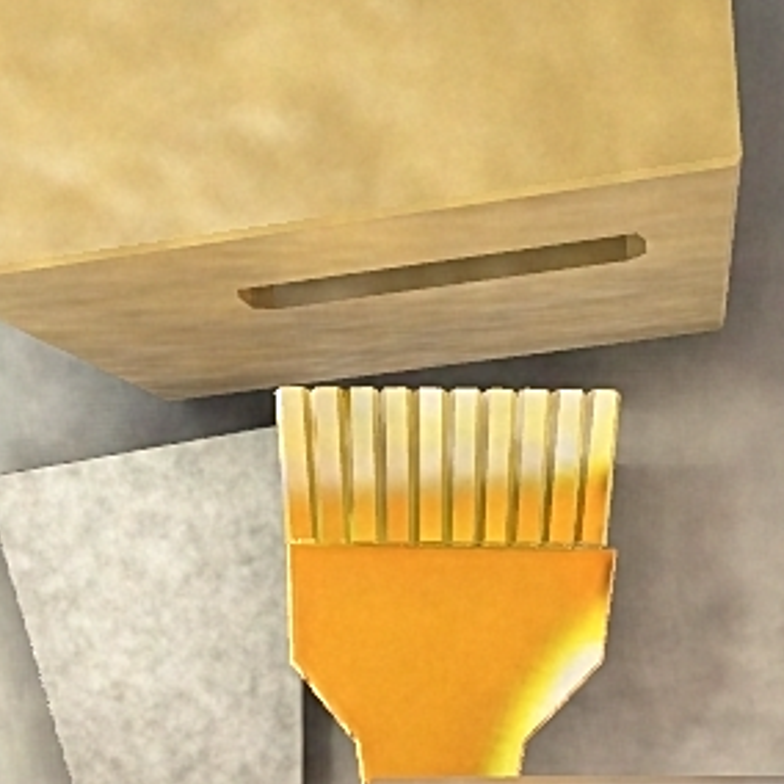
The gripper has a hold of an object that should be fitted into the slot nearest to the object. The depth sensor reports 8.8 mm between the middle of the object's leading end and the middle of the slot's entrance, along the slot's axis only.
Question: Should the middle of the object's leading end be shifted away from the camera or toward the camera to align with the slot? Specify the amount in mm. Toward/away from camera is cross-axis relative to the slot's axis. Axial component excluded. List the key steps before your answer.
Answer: Leading end at (447, 393), slot at (440, 274)
Gap along the axis ≈ 8.8 mm
Pushed straight in, it lands at (439, 298)
Its miss has a component of 23.6 px away from the camera
Scale that way ≈ 2.53 px/mm
Offset = 23.6 / 2.53 = 9.3 mm
Answer: toward, 9.3 mm

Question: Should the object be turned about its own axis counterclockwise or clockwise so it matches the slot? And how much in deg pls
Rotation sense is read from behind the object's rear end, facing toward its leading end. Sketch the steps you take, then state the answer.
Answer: Across its leading end, its midline runs from (276, 391) to (618, 394)
Matched to the slot, that would run from (281, 398) to (620, 388)
So it's rolled about 10° clockwise
Answer: counterclockwise, 10°

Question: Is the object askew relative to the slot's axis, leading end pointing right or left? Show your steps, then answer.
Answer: Leading end at (447, 393)
30 mm back along its center line: (443, 712)
If it were straight, that would be at (475, 711)
The difference has a component of 31.4 px left
At about 10.45 px/mm, that's 31.4 / 10.45 = 3.0 mm
Its rear end leans asin(3.0 / 30) = 6° that way, so its leading end points right
Answer: right

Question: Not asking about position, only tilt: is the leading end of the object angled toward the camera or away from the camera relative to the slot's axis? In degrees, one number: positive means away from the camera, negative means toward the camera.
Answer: 2
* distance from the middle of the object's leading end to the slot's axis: 9.3 mm
